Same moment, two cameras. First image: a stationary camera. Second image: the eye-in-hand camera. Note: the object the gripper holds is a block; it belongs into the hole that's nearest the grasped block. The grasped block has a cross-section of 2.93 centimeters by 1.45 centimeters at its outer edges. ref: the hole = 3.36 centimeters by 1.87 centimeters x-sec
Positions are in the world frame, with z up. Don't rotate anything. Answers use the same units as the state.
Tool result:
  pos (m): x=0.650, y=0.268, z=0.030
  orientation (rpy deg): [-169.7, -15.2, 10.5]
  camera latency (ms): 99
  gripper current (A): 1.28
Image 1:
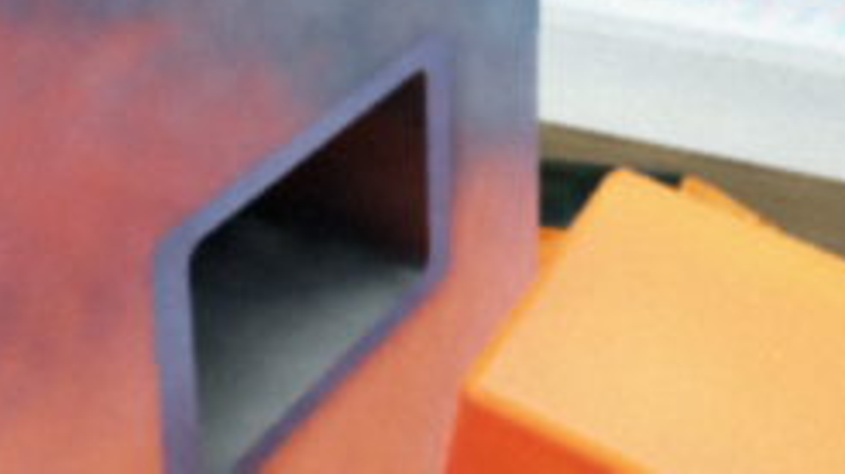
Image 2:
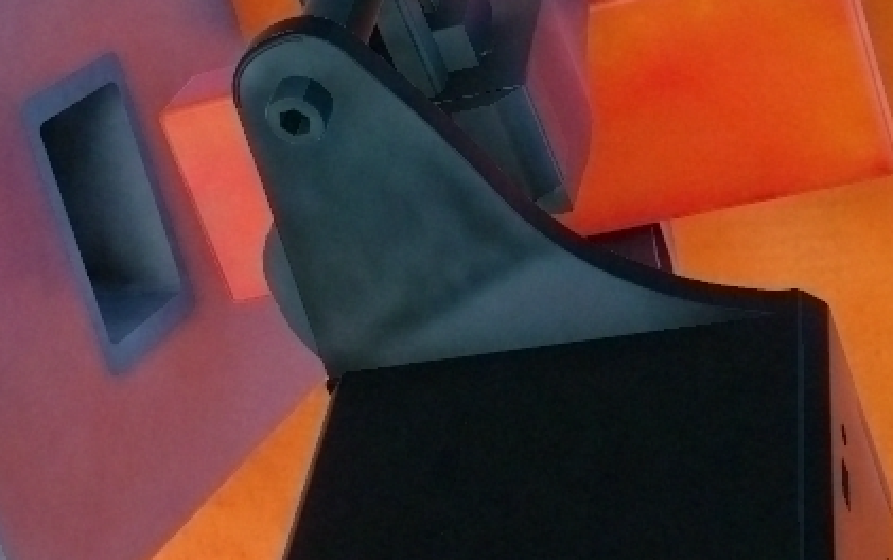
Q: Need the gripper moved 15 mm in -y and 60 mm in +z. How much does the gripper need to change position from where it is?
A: x=0.000, y=-0.015, z=0.060
